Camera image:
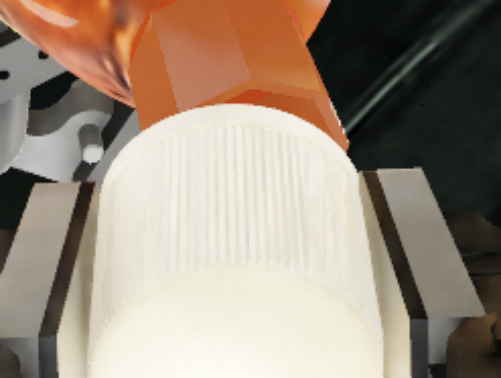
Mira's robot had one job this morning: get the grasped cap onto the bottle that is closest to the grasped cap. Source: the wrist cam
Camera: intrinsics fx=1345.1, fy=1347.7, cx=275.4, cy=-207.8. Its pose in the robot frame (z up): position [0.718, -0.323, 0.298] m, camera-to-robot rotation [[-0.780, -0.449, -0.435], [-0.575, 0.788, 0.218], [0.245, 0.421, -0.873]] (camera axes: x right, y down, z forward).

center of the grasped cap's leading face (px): [233, 209]
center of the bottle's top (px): [253, 160]
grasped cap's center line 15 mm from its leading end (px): [236, 305]
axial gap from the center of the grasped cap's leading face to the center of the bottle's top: 8.5 mm
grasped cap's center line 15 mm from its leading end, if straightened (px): [264, 307]
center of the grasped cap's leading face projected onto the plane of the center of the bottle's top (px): [218, 160]

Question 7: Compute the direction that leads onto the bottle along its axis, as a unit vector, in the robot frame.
[0.00, 0.00, -1.00]

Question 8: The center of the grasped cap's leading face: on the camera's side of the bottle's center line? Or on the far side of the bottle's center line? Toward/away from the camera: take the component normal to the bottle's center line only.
camera's side

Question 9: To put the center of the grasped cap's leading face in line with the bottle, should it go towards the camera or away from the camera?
away

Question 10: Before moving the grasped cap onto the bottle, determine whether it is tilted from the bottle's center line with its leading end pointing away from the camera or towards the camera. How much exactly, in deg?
5° away

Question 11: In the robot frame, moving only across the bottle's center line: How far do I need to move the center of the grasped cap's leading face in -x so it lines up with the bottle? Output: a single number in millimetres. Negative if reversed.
4.1

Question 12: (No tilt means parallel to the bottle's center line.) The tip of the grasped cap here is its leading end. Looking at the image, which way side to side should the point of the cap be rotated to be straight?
Left

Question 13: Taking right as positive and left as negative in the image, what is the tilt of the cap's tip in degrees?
10°
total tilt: 12°
